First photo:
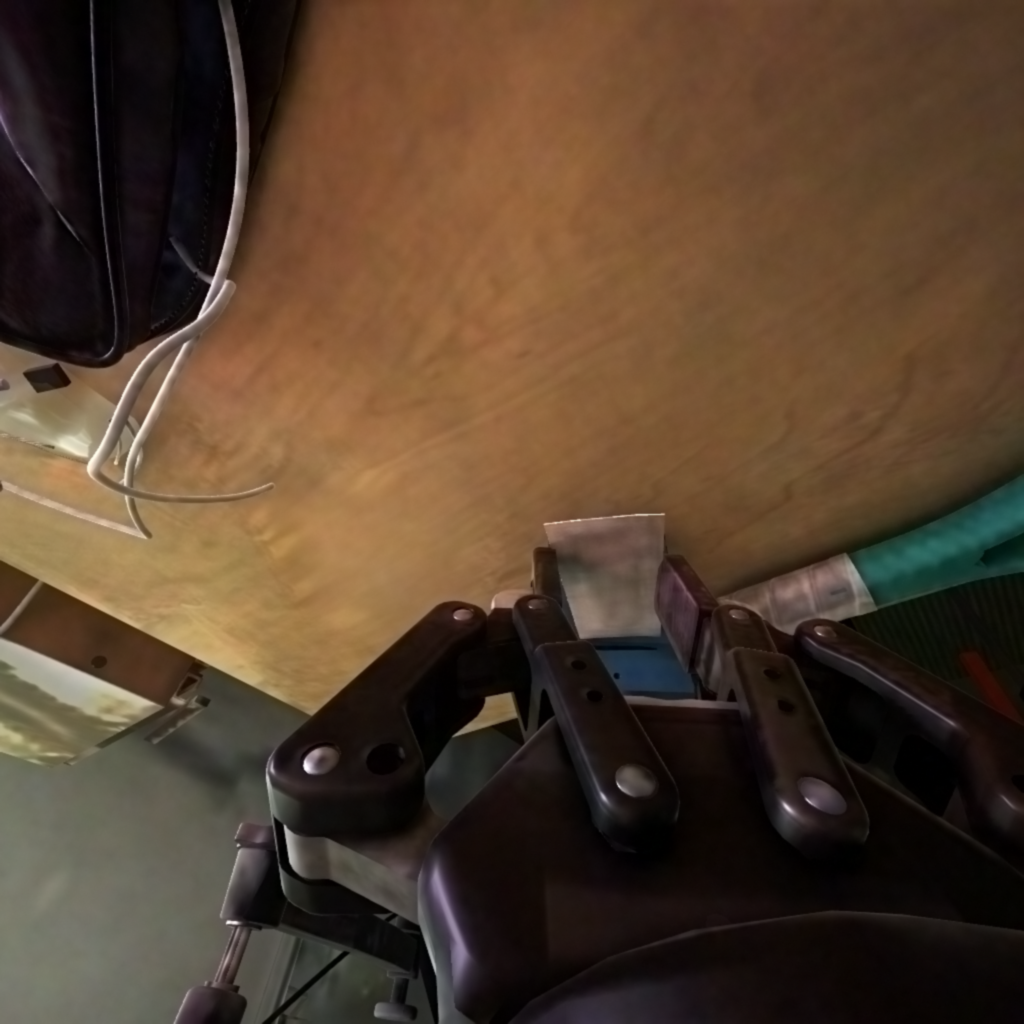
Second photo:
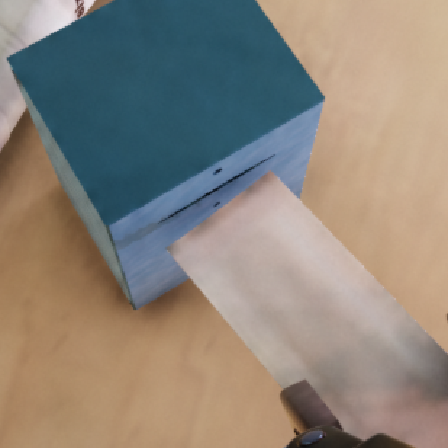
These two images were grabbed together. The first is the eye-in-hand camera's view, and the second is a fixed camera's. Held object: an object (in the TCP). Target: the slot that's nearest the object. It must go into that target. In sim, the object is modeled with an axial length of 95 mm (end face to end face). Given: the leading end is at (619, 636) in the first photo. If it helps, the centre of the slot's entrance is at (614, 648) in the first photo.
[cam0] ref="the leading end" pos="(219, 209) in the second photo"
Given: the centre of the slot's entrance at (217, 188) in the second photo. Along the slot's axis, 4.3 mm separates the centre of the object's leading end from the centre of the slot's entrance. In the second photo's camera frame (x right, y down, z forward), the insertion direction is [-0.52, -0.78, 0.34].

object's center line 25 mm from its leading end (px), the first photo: (616, 614)
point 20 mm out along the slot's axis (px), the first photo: (616, 621)
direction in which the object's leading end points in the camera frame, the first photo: [0.23, 0.57, 0.79]
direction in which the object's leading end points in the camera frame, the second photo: [-0.59, -0.62, 0.52]
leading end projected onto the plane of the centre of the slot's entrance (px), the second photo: (210, 196)
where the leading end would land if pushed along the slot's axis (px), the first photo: (619, 642)
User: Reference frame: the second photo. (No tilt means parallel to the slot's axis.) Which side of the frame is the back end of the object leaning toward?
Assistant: Right
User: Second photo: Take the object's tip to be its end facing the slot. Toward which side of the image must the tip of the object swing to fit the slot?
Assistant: Right
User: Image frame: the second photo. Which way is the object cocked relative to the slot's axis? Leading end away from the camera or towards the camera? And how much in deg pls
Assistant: 12 degrees away
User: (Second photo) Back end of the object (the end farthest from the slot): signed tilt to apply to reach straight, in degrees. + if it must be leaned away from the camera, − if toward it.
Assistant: 12°
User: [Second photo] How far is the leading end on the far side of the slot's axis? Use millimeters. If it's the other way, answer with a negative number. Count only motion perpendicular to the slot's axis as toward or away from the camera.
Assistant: 3
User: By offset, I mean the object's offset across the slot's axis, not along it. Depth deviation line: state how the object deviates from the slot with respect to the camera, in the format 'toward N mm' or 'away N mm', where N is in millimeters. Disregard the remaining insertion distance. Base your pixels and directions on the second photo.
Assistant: away 3 mm
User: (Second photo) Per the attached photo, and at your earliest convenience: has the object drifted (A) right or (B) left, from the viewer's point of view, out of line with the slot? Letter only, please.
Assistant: B
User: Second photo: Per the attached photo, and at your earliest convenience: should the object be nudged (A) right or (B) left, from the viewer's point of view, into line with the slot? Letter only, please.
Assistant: A
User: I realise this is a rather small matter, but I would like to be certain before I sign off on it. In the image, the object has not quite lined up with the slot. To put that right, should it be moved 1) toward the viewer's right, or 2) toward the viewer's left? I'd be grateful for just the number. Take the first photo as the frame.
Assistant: 2
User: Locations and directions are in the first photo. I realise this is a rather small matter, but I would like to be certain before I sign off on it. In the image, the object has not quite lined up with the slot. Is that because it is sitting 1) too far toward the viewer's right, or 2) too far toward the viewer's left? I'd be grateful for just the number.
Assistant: 1
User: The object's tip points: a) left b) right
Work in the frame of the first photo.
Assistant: b
